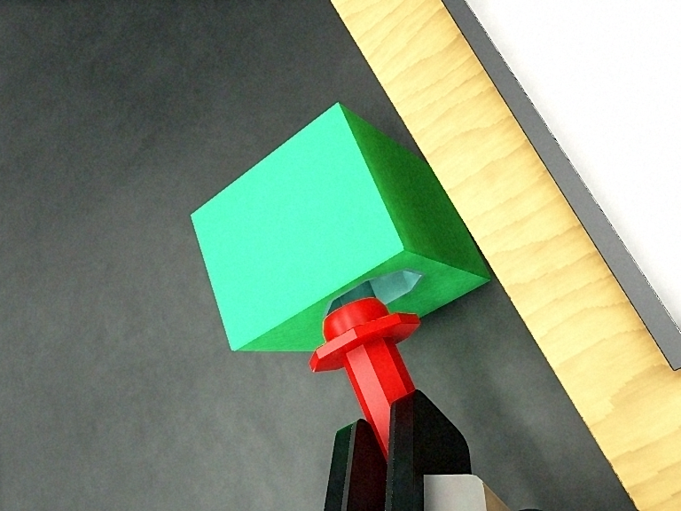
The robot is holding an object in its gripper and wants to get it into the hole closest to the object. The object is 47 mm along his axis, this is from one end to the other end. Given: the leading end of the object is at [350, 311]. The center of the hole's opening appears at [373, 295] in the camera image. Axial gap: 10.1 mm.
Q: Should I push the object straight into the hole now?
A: Not yet. Shift the object 7.7 mm to the right and 28.6 mm further from the camera. Then guide it straight in.
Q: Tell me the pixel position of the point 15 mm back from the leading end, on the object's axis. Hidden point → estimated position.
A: [373, 364]
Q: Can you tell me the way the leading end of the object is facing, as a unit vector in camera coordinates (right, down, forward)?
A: [-0.38, -0.86, 0.34]
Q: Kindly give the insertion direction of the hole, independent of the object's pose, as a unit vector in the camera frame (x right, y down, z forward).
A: [-0.35, -0.86, 0.37]
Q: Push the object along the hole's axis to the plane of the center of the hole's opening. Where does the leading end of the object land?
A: [337, 277]
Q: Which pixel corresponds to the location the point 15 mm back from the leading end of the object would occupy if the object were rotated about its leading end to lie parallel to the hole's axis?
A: [372, 364]
